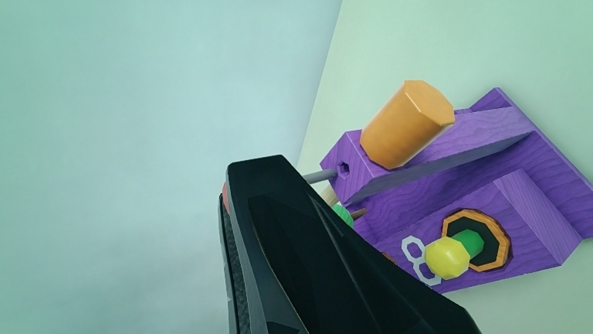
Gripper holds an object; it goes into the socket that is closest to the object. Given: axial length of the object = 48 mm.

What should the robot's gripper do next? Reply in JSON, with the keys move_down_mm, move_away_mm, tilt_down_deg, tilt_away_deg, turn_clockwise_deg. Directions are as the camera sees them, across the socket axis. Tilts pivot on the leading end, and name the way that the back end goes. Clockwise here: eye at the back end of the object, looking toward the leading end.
{"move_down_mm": -0.1, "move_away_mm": -4.4, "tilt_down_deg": -1, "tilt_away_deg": 0, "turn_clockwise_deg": 0}
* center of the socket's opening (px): x=343, y=170
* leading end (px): x=335, y=172
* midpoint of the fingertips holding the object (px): x=247, y=183
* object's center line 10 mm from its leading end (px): x=317, y=177
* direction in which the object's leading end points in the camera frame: [0.83, -0.19, 0.53]
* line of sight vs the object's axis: 50 degrees
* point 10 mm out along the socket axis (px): x=324, y=174

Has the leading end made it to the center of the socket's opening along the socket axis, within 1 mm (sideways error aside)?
yes
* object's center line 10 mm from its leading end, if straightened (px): x=317, y=176
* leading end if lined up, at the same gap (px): x=342, y=170
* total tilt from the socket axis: 1 degree
